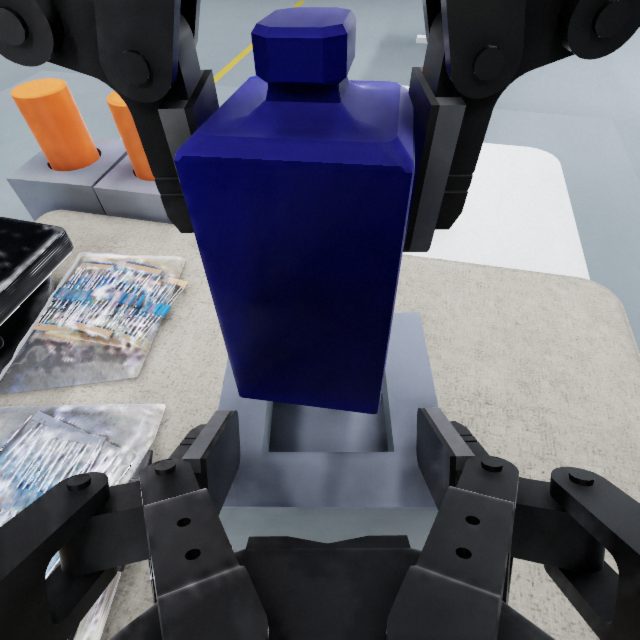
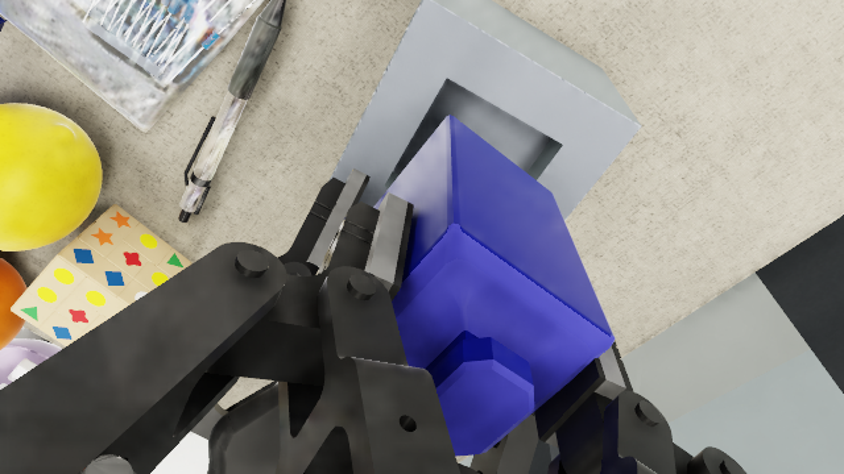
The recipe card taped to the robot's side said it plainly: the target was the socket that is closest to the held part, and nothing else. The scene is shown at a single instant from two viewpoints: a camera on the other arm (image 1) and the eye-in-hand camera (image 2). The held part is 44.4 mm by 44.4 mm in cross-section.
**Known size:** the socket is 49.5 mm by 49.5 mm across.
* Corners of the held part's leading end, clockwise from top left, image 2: x=449, y=112, x=555, y=194, x=468, y=283, x=367, y=214
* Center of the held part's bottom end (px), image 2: x=459, y=204
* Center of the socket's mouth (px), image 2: x=470, y=165

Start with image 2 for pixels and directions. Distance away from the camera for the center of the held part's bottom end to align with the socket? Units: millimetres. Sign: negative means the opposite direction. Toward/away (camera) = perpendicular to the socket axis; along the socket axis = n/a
0.0
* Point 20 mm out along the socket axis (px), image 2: x=470, y=189
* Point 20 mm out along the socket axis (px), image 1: x=327, y=366

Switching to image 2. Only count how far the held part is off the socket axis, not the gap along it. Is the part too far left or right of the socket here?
left

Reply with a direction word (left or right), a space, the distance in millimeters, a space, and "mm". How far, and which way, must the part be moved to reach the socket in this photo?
right 3.5 mm
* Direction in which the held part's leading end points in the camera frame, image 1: [0.02, 0.71, 0.70]
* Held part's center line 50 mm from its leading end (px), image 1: x=313, y=229

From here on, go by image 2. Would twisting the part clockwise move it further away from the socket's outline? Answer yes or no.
Yes

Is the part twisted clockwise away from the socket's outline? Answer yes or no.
Yes
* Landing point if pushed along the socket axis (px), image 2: x=461, y=165
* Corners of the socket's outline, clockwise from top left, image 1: x=272, y=345, x=382, y=345, x=394, y=452, x=261, y=452

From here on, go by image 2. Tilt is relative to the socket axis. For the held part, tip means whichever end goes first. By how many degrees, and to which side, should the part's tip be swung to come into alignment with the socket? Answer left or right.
2 degrees, right

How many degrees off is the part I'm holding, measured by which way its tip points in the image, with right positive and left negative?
-2°
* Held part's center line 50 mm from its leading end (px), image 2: x=464, y=284
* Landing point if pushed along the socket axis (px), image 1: x=320, y=397

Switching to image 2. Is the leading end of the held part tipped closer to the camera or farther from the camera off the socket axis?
Farther

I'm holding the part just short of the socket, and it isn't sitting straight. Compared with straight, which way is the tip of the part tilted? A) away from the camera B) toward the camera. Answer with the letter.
A

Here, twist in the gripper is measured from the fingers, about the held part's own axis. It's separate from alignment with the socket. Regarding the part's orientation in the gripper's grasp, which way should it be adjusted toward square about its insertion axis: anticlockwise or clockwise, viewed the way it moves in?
Anticlockwise
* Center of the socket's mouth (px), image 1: x=327, y=393
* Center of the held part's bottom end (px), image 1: x=318, y=353

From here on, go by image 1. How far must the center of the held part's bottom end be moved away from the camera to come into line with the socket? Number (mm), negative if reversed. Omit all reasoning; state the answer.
1.7
